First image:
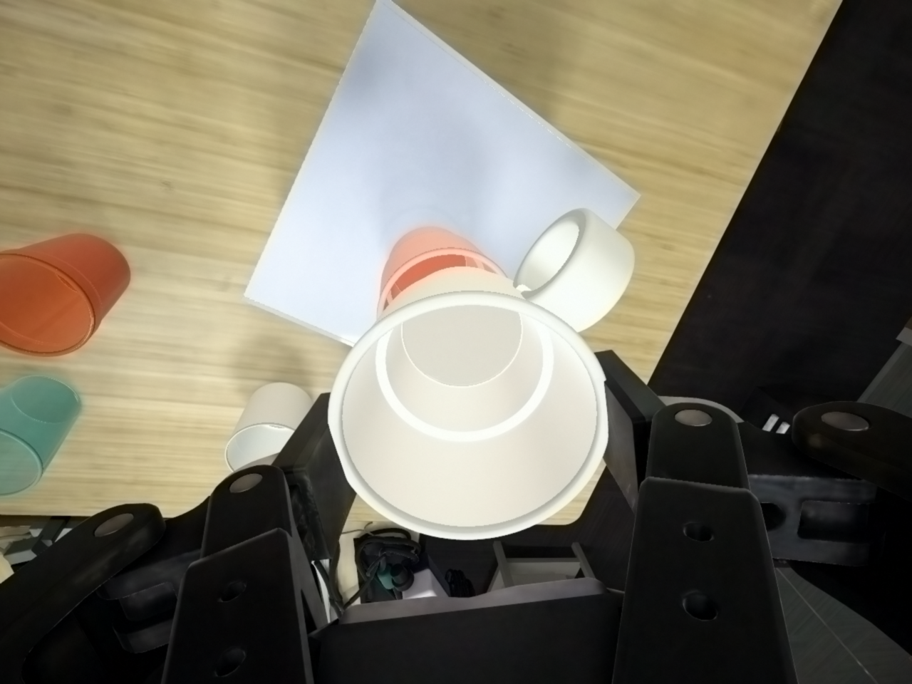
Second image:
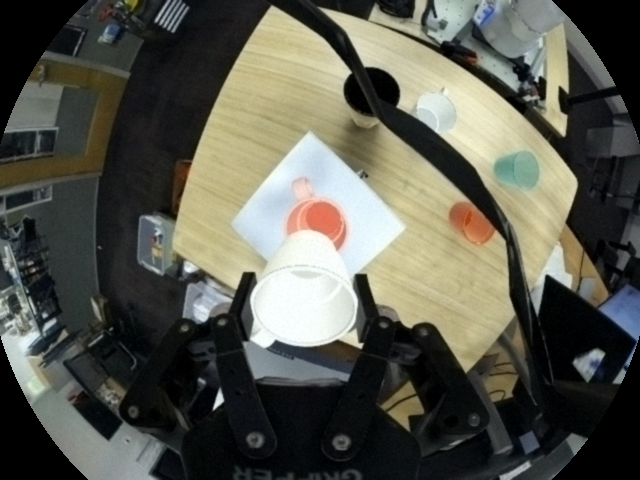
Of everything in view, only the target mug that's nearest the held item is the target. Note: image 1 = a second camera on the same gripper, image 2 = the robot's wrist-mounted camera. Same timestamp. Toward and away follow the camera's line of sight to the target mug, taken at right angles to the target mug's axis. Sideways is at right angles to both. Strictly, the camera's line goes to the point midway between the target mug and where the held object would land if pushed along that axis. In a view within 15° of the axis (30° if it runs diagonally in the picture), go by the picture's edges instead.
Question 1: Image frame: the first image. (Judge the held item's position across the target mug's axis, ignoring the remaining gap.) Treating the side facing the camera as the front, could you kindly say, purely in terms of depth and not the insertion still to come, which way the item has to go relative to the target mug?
Toward the back

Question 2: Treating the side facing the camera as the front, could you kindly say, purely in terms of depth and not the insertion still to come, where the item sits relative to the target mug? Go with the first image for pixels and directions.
In front of it

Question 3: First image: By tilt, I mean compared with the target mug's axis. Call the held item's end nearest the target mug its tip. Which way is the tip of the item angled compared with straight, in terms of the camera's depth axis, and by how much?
Away from the camera, 11°

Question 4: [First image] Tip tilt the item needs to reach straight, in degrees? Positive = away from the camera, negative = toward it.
-11°

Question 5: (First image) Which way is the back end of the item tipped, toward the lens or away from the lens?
Toward the lens

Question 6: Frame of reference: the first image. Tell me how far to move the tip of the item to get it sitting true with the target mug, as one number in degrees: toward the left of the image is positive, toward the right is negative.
6°

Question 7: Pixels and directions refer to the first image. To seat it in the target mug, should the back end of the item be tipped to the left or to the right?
right

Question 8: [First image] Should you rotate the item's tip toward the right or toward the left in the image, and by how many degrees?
Toward the left, 6°
